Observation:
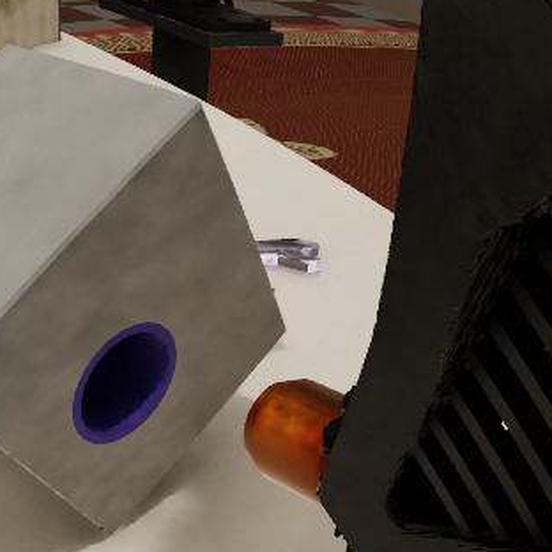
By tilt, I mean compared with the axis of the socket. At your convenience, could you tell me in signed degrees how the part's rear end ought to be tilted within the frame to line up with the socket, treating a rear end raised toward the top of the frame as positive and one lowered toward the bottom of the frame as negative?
-7°

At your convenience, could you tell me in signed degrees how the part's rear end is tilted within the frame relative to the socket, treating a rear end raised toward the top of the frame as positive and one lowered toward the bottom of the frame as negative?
+7°

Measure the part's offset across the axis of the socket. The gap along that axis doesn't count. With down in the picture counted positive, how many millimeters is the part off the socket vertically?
-9.5 mm

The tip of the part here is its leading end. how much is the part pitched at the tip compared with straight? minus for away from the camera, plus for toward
-12°

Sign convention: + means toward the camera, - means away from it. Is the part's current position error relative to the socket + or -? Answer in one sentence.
The error is +.

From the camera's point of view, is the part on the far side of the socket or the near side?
The near side

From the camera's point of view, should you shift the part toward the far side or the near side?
The far side
